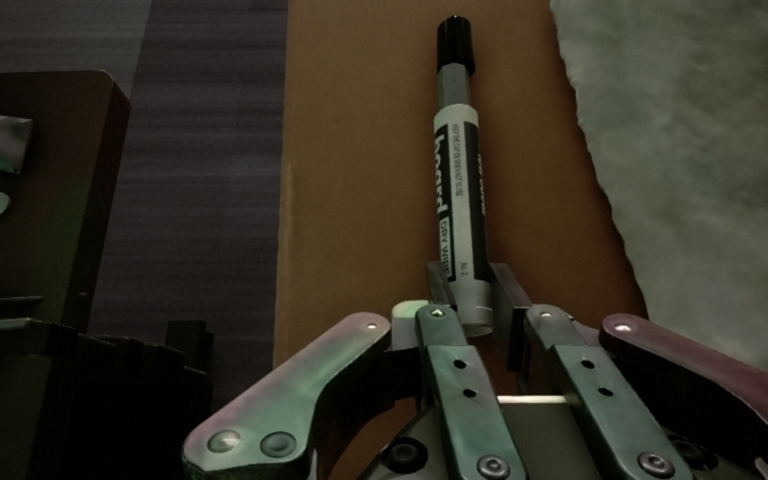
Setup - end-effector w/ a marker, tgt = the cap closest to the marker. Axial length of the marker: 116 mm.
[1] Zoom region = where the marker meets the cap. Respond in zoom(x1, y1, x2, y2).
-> zoom(400, 60, 520, 180)
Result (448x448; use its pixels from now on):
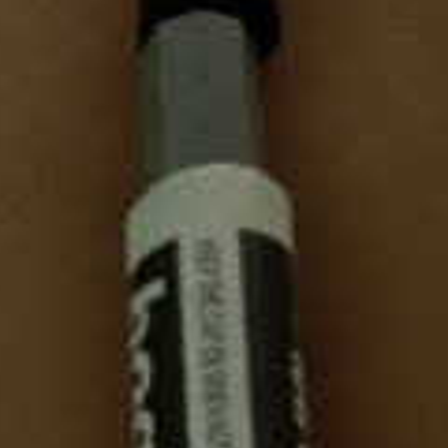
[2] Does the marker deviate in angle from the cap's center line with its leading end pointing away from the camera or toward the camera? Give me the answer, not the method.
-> Away
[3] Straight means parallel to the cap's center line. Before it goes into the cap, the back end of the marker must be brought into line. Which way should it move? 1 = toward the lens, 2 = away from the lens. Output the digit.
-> 2
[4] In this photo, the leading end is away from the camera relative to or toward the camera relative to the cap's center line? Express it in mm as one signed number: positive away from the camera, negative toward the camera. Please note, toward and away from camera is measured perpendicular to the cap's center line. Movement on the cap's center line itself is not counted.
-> -2.2
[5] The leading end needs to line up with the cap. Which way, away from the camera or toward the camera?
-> Away
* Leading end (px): (197, 51)
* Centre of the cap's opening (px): (209, 41)
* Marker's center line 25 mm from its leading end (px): (207, 220)
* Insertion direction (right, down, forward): [0.01, -0.93, 0.38]
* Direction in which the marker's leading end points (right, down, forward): [0.01, -0.91, 0.40]
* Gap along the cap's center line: 3.3 mm
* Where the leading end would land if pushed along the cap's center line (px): (196, 29)
